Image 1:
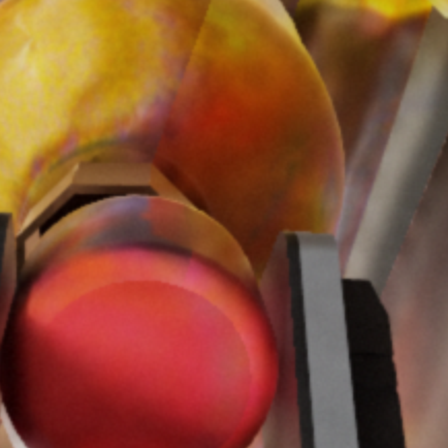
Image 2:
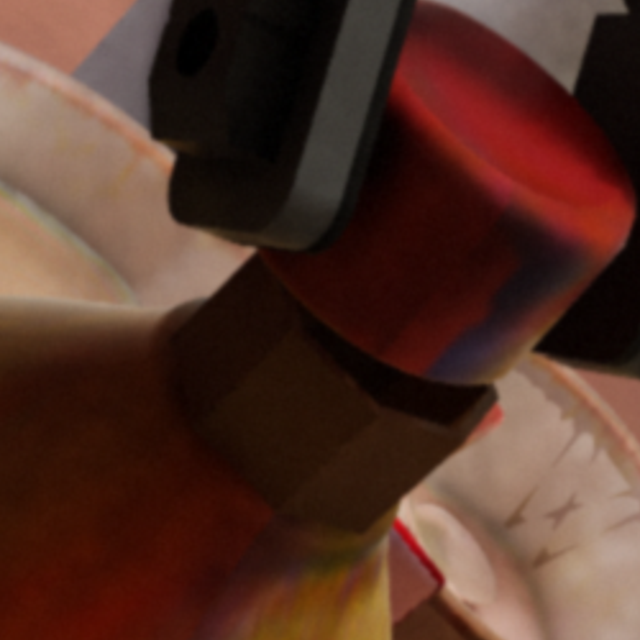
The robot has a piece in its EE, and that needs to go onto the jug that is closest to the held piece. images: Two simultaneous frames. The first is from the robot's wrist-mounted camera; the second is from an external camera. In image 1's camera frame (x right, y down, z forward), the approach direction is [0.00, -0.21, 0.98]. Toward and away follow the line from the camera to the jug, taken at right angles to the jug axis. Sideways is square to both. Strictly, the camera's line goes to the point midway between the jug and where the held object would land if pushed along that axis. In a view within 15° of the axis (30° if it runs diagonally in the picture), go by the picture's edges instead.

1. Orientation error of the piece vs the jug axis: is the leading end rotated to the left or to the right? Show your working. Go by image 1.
Leading end at [136, 308]
20 mm back along its center line: [141, 376]
If it were straight, that would be at [131, 364]
The difference has a component of 11.4 px to the right
At about 7.94 px/mm, that's 11.4 / 7.94 = 1.4 mm
Its tail end leans asin(1.4 / 20) = 4° that way, so its leading end points to the left
=> Left

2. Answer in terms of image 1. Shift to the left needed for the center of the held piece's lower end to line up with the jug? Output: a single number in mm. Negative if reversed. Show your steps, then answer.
Leading end at [136, 308], jug at [110, 276]
Gap along the axis ≈ 4.1 mm
Pushed straight on, it lands at [137, 299]
Its miss has a component of 29.8 px to the right
Scale that way ≈ 6.66 px/mm
Offset = 29.8 / 6.66 = 4.5 mm
=> 4.5

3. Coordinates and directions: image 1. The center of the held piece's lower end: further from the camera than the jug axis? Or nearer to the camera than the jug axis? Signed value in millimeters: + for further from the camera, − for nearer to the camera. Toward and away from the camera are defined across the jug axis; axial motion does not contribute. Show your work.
Image 1: leading end at [136, 308], jug at [110, 276]
Image 2: leading end at [373, 259], jug at [386, 321]
Let g be the gap along the axis, d the offset away from image 1's camera, and s the offset to the right in image 1
s ≈ 4.5 mm
In image 1 it looks 3.9 mm out along the axis: 0.32 g + 0.95 d - 0.05 s = 3.9
In image 2 it looks 3.4 mm out along the axis: 0.87 g + 0.38 d - 0.3 s = 3.4
Solving: g = 4.2 mm, d = 2.9 mm
=> 2.9

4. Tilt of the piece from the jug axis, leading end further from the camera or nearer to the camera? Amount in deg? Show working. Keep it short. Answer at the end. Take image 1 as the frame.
Leading end at [136, 308]
20 mm back along its center line: [141, 376]
If it were straight, that would be at [131, 364]
The difference has a component of 10.4 px further from the camera
At about 7.42 px/mm, that's 10.4 / 7.42 = 1.4 mm
Its tail end leans asin(1.4 / 20) = 4° that way, so its leading end points nearer to the camera
=> Nearer, 4°
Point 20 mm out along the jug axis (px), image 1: [101, 325]
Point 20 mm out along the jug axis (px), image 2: [515, 198]
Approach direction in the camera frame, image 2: [-0.68, 0.60, 0.42]
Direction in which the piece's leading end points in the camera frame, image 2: [-0.62, 0.67, 0.42]
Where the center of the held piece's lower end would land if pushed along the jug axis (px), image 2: [348, 284]
